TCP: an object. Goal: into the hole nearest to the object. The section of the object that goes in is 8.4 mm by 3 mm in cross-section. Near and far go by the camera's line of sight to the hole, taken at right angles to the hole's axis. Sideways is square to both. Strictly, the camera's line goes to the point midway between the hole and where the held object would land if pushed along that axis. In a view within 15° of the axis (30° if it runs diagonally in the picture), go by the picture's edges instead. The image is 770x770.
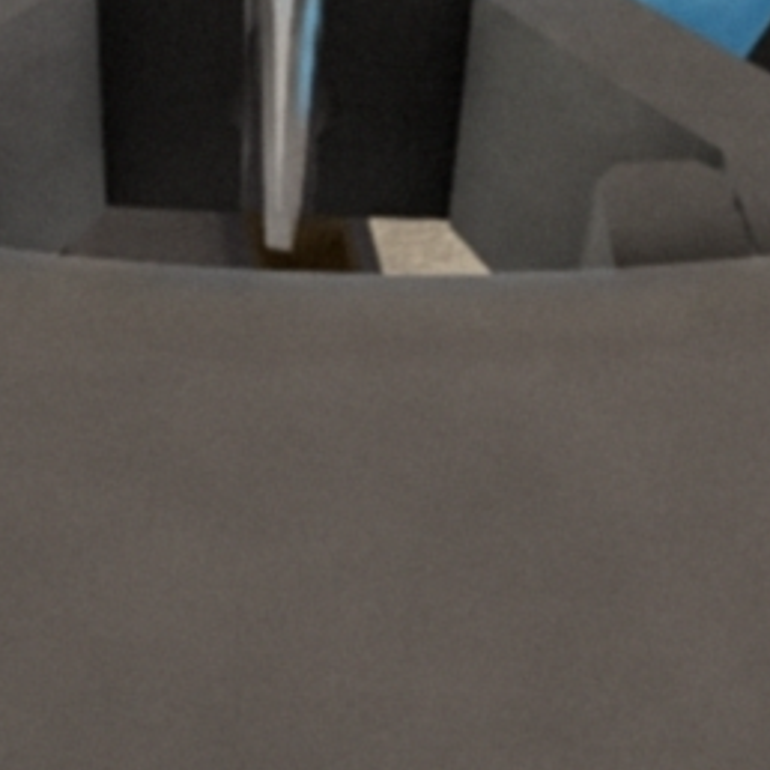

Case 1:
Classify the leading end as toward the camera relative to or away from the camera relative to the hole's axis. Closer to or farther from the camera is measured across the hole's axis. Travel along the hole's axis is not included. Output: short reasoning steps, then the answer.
Leading end at (284, 225), hole at (314, 293)
Gap along the axis ≈ 10.1 mm
Pushed straight in, it lands at (236, 278)
Its miss has a component of 37.9 px toward the camera
Scale that way ≈ 8.87 px/mm
Offset = 37.9 / 8.87 = 4.3 mm
Final answer: Toward
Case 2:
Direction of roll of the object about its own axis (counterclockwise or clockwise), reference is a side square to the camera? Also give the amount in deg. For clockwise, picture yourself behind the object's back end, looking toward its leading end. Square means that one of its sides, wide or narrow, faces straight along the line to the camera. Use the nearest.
Clockwise, 8 deg
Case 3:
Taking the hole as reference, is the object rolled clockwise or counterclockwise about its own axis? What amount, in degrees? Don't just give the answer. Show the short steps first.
Across its leading end, its midline runs from (273, 224) to (295, 227)
Matched to the hole, that would run from (273, 227) to (295, 224)
So it's rolled about 21° clockwise
Final answer: Clockwise, 21 deg
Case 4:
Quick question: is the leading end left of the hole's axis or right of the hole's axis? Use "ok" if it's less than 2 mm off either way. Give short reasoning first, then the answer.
Leading end at (284, 225), hole at (314, 293)
Gap along the axis ≈ 10.1 mm
Pushed straight in, it lands at (236, 278)
Its miss has a component of 66.0 px left
Scale that way ≈ 11.25 px/mm
Offset = 66.0 / 11.25 = 5.9 mm
Final answer: Left
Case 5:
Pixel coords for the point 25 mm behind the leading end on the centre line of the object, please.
(290, 26)
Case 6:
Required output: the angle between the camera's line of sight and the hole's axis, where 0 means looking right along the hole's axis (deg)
38 deg
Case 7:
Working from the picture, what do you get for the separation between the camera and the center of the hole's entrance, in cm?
13.0 cm
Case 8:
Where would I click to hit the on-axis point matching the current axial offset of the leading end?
(365, 240)
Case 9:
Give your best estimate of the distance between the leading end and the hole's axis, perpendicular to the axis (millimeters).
7.3 mm
